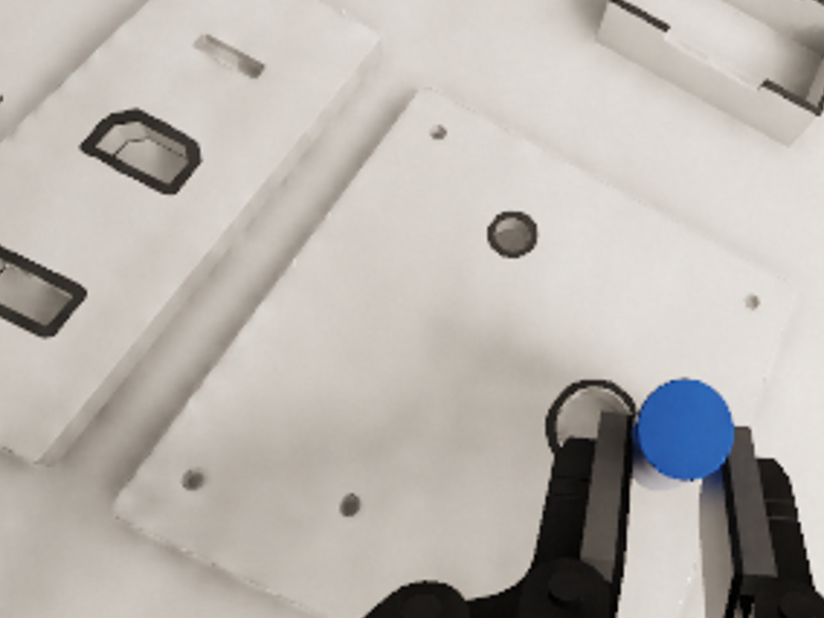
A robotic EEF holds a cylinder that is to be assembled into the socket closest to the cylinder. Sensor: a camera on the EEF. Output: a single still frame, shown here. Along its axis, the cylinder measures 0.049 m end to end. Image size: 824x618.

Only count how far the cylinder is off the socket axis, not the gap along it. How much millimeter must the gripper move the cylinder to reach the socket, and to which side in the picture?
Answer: 12.7 mm to the left
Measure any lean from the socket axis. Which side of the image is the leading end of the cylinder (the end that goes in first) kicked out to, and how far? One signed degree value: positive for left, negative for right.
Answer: -10°
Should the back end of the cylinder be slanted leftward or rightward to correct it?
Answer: It should be slanted rightward.
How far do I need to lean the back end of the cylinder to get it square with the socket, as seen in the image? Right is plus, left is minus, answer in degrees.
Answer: 10°
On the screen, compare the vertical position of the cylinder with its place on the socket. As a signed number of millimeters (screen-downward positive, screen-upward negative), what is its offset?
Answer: +6.1 mm
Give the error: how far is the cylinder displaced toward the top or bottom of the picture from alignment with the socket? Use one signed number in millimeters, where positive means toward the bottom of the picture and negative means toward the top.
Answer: +6.1 mm
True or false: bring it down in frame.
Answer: False
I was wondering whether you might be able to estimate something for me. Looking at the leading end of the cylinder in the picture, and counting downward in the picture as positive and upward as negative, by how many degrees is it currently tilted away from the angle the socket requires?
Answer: -2°
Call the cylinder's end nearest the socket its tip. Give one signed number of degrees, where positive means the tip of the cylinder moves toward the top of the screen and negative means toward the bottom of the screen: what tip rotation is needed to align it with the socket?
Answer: -2
